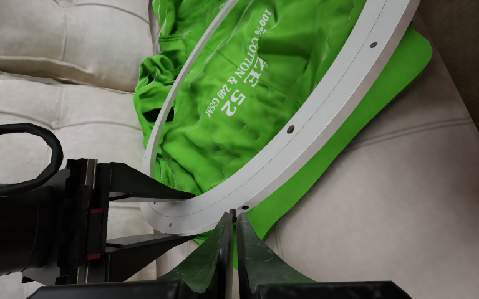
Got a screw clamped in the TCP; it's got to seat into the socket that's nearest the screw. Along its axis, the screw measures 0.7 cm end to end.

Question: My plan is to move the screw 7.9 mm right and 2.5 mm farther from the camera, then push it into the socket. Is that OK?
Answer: Yes. It's already straight, so go ahead.
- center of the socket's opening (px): (245, 207)
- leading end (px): (232, 210)
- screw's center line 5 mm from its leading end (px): (233, 218)
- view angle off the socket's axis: 57°
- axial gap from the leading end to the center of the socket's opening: 2.9 mm
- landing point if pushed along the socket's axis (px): (232, 206)
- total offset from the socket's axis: 8.3 mm
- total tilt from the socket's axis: 0°
